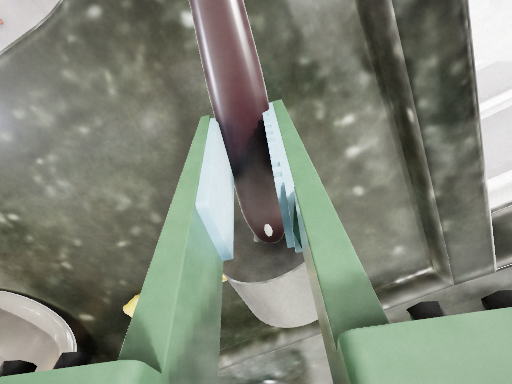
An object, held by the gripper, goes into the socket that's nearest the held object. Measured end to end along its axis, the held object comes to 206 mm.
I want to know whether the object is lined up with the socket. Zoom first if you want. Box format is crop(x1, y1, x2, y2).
crop(140, 110, 310, 280)
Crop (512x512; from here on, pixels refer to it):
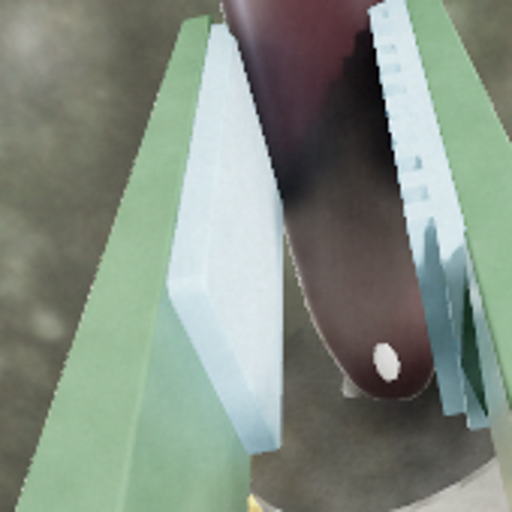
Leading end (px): (398, 393)
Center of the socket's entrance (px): (393, 366)
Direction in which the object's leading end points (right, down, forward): [0.21, 0.84, 0.50]
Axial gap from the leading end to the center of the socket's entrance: 2 mm
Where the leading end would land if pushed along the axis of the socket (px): (402, 400)
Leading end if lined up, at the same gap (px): (389, 359)

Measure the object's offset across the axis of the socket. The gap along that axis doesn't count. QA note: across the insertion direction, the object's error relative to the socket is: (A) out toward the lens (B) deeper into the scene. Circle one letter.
A

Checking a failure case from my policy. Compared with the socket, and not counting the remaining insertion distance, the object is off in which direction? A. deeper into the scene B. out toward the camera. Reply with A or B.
B

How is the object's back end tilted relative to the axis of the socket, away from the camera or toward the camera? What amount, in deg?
6 degrees toward

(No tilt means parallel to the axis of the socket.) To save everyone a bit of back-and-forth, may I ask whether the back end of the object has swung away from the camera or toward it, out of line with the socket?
Toward

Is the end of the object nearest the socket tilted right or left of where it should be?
left

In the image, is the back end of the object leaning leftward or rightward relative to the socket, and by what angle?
Rightward, 13°
